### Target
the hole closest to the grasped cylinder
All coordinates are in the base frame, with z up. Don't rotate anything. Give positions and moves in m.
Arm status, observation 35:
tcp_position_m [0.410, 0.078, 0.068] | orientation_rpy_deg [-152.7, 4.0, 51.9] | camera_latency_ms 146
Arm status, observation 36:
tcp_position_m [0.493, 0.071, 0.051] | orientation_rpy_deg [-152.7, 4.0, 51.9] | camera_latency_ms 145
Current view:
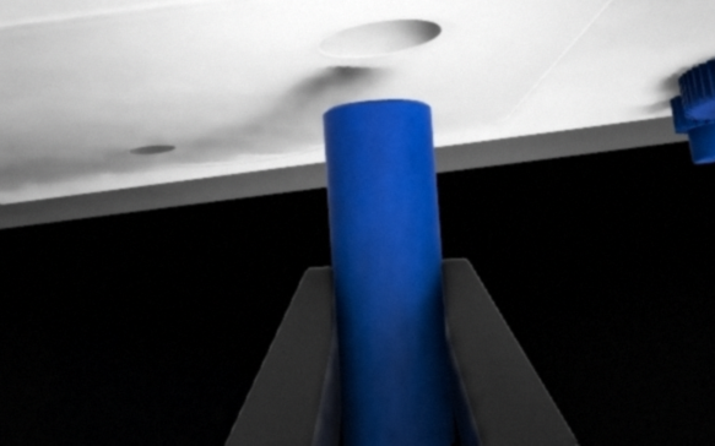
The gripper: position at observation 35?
[0.410, 0.078, 0.068]
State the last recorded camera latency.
145 ms
